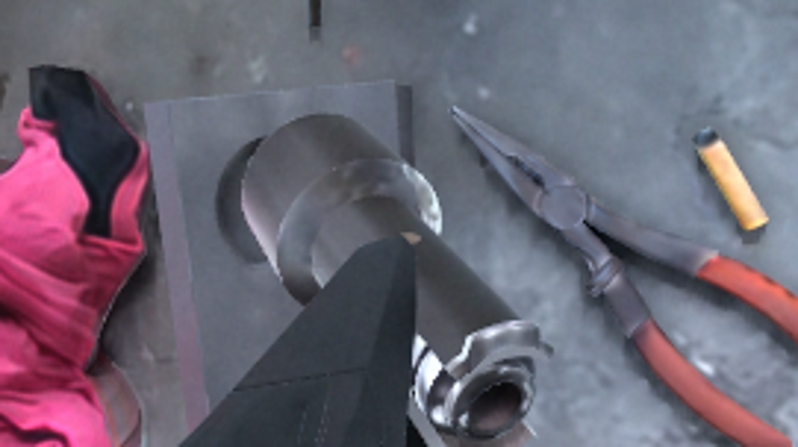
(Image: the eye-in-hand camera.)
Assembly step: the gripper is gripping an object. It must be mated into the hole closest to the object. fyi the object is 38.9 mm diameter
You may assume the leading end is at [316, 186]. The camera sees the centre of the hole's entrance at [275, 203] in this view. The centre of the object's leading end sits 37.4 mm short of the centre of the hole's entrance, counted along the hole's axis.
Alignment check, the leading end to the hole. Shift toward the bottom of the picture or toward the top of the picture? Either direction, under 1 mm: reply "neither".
Down
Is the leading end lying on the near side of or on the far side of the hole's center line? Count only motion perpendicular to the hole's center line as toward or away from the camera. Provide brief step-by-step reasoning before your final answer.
Leading end at [316, 186], hole at [275, 203]
Gap along the axis ≈ 37.4 mm
Pushed straight in, it lands at [244, 179]
Its miss has a component of 34.1 px to the near side
Scale that way ≈ 2.91 px/mm
Offset = 34.1 / 2.91 = 11.7 mm
So: Near side
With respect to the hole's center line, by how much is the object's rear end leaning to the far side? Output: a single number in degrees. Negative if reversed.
-11
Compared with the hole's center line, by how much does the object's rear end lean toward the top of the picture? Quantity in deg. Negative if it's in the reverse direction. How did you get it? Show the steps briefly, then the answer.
Leading end at [316, 186]
50 mm back along its center line: [397, 286]
If it were straight, that would be at [458, 200]
The difference has a component of 91.4 px toward the bottom of the picture
At about 5.01 px/mm, that's 91.4 / 5.01 = 18.2 mm
Its rear end leans asin(18.2 / 50) = 21° that way, so its leading end points toward the top of the picture
So: -21
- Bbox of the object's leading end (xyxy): [241, 112, 386, 254]
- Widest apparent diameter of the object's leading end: 154 px
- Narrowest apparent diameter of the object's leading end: 133 px
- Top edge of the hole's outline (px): [283, 136]
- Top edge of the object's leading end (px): [336, 113]
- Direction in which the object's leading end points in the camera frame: [-0.33, -0.47, 0.82]
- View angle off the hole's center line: 32 degrees
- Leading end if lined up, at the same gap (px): [350, 213]
